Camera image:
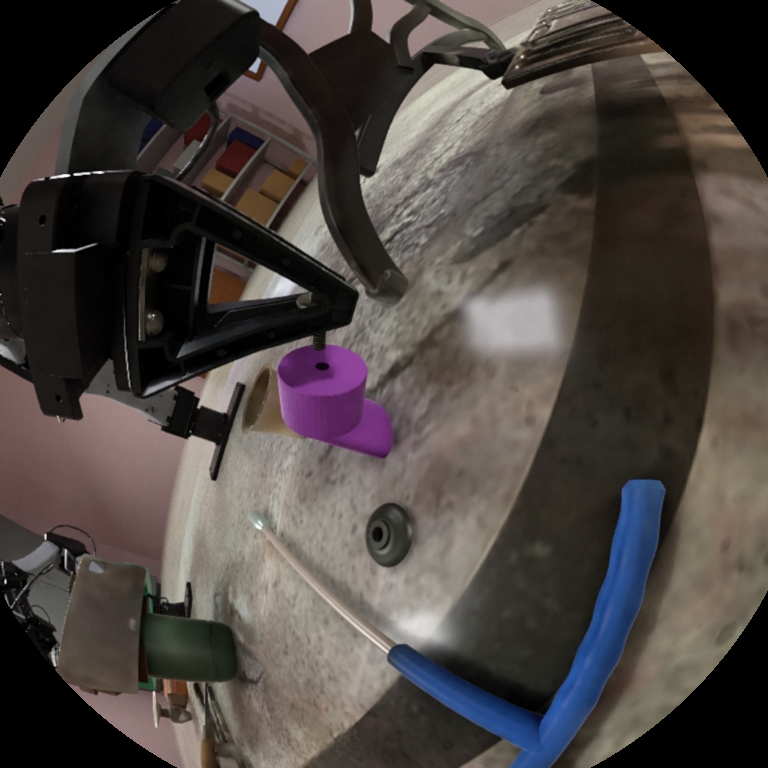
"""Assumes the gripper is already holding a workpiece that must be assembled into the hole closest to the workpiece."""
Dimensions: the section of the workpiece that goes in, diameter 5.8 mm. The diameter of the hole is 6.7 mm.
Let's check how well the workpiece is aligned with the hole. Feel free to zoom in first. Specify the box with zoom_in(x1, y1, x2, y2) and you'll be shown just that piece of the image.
zoom_in(260, 290, 370, 400)
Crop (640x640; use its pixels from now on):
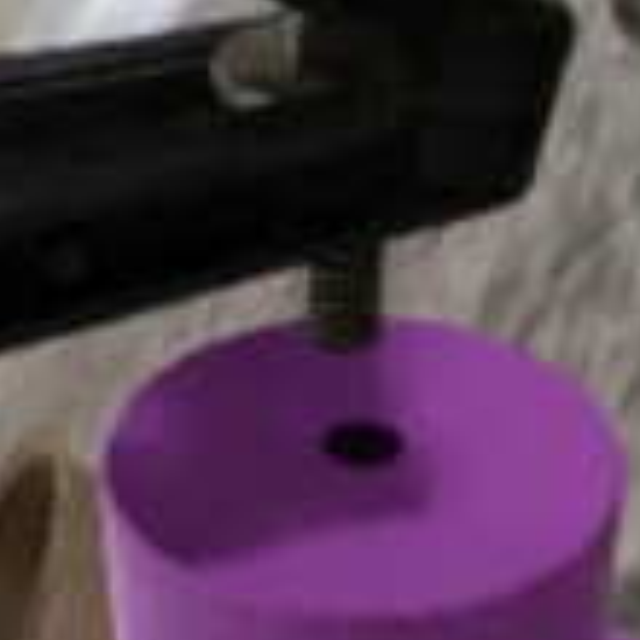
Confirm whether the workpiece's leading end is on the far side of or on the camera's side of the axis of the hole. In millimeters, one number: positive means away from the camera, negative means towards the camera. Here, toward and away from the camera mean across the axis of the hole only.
-1.7
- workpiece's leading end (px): (342, 342)
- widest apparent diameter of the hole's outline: 85 px
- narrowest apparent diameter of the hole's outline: 47 px
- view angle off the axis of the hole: 56 degrees
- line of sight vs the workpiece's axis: 59 degrees
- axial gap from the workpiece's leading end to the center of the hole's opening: 10.3 mm
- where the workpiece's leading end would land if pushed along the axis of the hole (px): (341, 456)
